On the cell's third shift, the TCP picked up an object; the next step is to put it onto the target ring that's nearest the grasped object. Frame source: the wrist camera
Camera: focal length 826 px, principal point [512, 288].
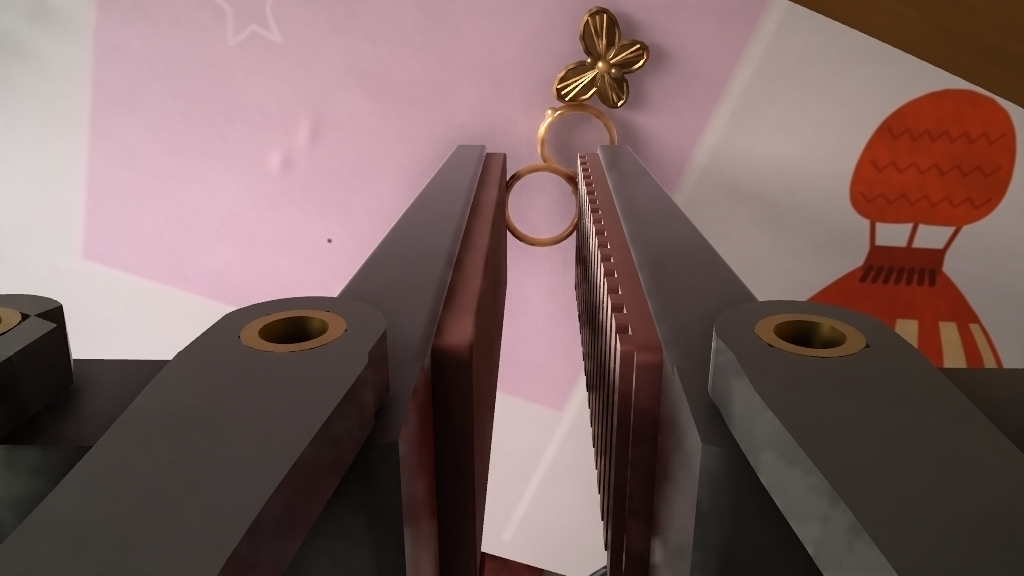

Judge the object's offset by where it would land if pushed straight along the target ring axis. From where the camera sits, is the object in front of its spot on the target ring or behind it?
behind

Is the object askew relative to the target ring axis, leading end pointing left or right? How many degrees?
Left, 2°

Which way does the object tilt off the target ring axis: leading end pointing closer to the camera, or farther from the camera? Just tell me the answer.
Farther
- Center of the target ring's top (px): [574, 143]
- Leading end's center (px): [544, 202]
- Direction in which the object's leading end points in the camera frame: [0.03, -0.30, 0.95]
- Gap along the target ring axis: 11.0 mm
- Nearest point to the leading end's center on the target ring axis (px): [573, 172]
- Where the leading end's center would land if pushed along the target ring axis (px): [547, 172]
